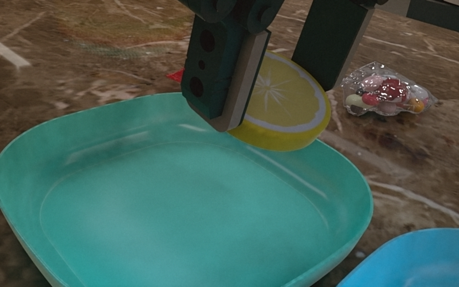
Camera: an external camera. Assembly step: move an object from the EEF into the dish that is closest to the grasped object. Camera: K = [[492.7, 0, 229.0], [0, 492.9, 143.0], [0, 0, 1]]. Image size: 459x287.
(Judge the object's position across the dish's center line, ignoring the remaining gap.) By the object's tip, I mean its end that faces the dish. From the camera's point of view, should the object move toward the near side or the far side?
Toward the near side.

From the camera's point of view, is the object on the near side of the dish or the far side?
The far side.

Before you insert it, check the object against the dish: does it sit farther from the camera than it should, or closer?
Farther

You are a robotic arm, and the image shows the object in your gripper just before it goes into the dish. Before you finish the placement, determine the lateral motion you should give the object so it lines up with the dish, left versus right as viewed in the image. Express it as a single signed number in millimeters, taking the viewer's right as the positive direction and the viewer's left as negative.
-25.4 mm

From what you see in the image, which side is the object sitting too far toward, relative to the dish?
The right

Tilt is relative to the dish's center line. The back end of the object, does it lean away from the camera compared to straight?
No

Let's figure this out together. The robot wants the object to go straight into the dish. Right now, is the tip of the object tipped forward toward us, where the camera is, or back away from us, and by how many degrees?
Back away from us, 13.3 degrees.

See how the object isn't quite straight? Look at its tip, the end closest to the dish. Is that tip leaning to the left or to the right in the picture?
Left
